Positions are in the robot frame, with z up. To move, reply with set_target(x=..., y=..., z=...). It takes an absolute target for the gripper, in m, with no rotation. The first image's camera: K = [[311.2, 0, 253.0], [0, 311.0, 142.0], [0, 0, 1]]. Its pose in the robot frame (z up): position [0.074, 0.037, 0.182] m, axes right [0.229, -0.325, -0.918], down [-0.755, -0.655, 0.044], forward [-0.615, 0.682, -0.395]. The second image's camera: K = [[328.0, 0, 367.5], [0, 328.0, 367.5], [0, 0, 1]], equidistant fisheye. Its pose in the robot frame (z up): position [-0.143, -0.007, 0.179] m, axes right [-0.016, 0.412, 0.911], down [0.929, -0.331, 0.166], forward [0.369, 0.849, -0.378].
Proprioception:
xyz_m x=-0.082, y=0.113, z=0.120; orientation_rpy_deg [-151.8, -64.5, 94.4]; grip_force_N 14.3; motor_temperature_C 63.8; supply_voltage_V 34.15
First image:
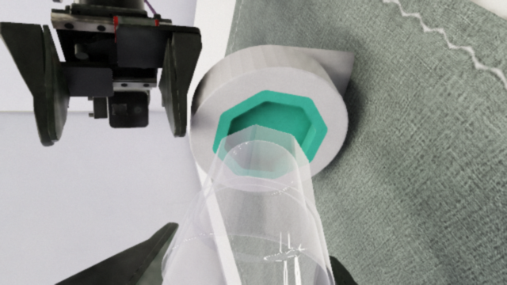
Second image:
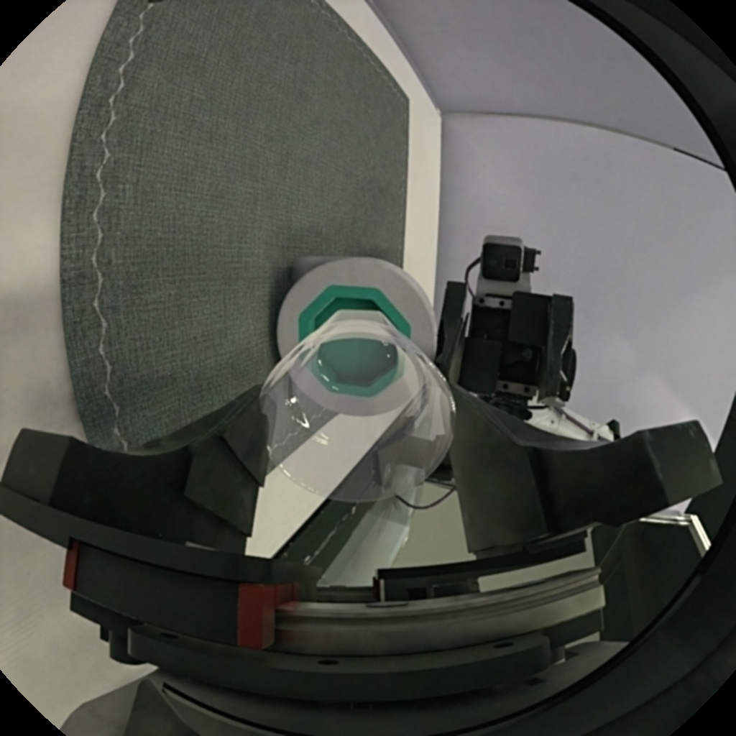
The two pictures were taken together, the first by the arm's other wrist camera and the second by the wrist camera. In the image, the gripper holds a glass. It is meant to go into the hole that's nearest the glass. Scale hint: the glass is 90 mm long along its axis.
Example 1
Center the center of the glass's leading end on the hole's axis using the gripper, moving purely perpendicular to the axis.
set_target(x=-0.082, y=0.111, z=0.109)
